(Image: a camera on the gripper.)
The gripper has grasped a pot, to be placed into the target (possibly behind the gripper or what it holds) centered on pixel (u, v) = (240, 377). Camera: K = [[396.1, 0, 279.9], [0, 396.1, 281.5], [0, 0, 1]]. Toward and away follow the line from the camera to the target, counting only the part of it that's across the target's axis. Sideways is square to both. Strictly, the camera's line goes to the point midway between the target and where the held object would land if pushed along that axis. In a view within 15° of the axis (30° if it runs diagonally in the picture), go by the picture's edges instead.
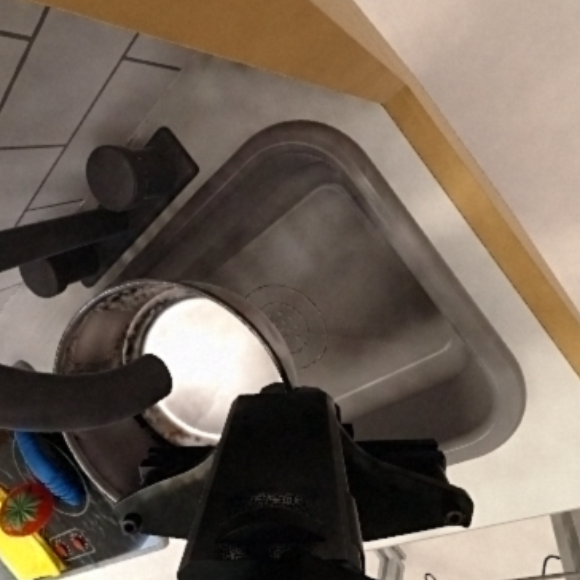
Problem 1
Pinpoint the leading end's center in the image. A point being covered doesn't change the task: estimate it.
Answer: (210, 369)
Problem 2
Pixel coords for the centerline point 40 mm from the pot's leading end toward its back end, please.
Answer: (174, 407)
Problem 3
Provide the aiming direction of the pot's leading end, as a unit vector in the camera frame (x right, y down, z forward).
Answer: [0.24, -0.21, 0.95]
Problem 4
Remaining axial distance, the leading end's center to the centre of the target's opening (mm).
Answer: 11 mm
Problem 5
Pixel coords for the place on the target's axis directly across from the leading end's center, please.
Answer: (230, 388)
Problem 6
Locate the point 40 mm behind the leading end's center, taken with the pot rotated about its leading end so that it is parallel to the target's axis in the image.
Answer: (163, 416)
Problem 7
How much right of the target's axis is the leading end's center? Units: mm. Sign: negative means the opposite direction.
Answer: -15
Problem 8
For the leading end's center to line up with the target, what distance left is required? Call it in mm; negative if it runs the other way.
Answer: -15
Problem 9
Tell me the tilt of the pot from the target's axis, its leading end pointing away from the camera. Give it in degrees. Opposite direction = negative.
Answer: 12
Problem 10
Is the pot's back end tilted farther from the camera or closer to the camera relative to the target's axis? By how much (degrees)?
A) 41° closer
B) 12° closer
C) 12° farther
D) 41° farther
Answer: B
